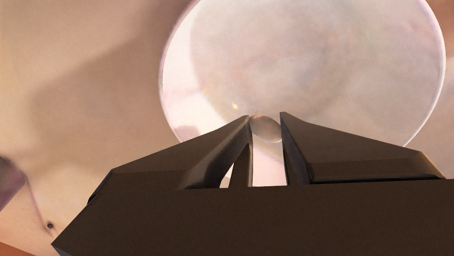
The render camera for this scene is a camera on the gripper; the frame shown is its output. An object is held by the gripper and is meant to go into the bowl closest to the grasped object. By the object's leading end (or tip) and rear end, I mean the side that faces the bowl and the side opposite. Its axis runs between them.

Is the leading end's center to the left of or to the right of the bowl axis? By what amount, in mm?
left, 9.2 mm
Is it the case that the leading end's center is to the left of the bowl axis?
yes
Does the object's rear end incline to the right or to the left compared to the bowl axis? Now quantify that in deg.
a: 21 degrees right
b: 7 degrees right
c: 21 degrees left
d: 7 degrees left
b
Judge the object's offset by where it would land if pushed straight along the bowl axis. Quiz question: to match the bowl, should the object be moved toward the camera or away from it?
Toward it
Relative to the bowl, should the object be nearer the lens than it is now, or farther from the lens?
Nearer
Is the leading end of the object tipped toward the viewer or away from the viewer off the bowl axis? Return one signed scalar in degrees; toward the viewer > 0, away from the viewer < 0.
-1
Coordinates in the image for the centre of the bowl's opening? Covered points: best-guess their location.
[286, 109]
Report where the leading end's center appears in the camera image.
[266, 127]
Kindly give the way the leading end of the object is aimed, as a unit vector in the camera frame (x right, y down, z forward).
[0.03, -0.63, 0.78]
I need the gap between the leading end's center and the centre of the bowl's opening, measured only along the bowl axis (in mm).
3.3 mm
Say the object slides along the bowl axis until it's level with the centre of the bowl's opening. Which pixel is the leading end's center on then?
[266, 123]
